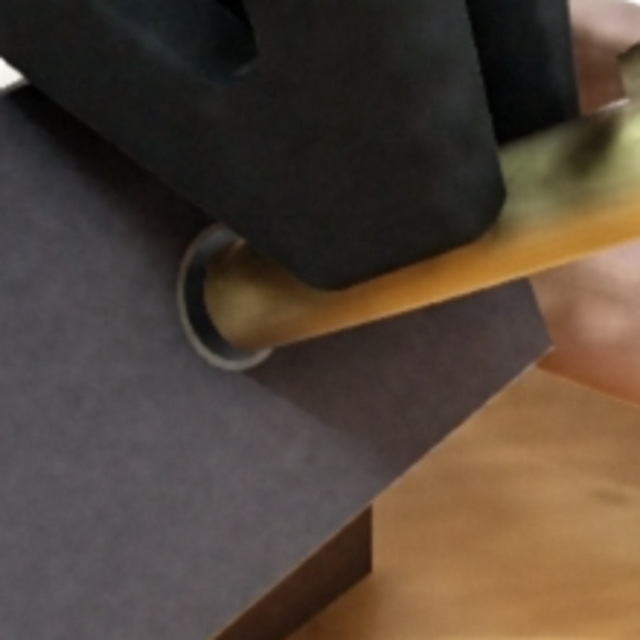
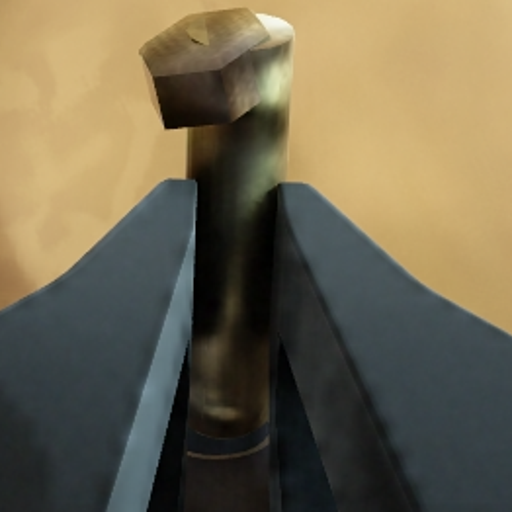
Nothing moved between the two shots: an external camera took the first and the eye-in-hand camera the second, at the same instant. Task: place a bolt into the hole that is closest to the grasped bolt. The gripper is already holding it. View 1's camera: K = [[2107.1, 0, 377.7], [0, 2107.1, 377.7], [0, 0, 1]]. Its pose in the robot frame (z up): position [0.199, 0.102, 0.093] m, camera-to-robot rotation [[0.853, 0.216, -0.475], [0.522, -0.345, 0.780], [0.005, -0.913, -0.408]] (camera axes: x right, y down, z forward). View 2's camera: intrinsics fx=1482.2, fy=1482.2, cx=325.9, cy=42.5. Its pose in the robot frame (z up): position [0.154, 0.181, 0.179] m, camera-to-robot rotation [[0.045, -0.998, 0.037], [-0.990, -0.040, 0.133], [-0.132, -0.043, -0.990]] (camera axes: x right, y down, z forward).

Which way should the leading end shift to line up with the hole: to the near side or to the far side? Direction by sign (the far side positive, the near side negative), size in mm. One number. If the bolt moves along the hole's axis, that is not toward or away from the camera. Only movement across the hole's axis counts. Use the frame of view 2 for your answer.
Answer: 0.0
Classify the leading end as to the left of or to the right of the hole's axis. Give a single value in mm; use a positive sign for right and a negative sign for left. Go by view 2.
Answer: 0.7
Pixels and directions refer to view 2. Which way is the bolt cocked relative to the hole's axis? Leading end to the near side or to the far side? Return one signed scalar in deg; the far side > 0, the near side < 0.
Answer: 5
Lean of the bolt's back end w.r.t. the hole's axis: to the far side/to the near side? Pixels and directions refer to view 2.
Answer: Near side
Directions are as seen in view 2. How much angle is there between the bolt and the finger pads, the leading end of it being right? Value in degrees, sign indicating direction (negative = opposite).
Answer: 1
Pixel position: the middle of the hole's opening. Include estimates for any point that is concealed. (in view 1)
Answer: (234, 295)
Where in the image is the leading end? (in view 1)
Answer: (239, 297)
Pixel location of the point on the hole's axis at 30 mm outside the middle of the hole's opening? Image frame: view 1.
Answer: (611, 214)
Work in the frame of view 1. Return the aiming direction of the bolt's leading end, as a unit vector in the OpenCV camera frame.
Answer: [-0.73, 0.20, 0.66]
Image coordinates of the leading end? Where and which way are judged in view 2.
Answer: (224, 419)
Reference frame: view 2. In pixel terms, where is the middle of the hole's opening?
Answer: (216, 427)
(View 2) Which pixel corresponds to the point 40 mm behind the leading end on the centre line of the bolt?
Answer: (232, 31)
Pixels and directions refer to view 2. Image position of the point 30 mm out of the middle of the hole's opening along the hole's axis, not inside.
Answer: (218, 134)
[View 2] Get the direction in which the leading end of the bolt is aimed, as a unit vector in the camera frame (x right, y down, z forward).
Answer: [-0.05, 0.91, 0.42]
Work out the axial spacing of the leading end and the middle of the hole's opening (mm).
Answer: 1.0 mm
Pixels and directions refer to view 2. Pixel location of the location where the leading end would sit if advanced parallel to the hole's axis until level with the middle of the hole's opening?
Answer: (224, 427)
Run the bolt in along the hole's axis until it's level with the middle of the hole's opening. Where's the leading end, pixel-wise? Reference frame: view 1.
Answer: (228, 299)
